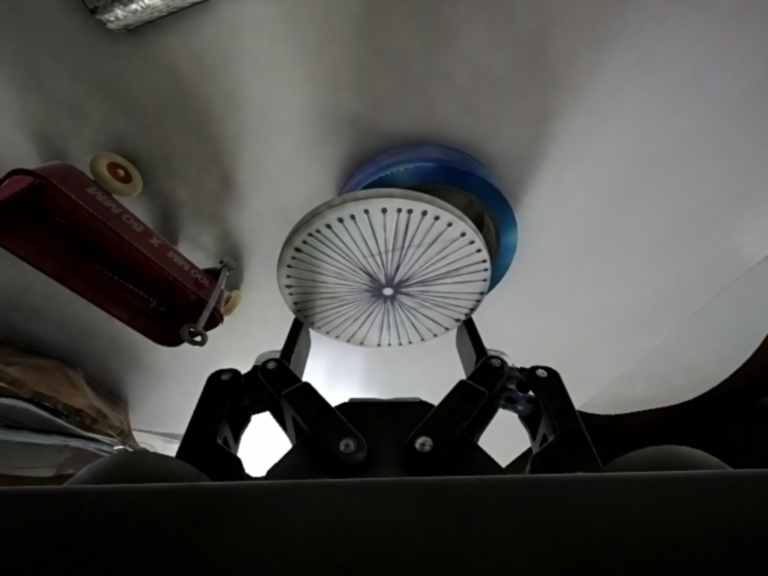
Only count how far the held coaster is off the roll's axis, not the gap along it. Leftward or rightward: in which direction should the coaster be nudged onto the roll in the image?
Rightward

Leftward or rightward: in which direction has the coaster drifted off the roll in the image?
Leftward

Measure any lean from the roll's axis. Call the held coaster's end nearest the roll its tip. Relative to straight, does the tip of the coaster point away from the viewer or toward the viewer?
toward

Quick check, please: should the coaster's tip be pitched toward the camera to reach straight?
No

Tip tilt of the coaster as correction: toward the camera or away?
As correction, the tip should be tilted 4° away from the camera.

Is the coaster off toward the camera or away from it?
away

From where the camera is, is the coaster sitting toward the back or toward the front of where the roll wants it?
back

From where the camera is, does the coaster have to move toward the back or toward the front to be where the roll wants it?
front
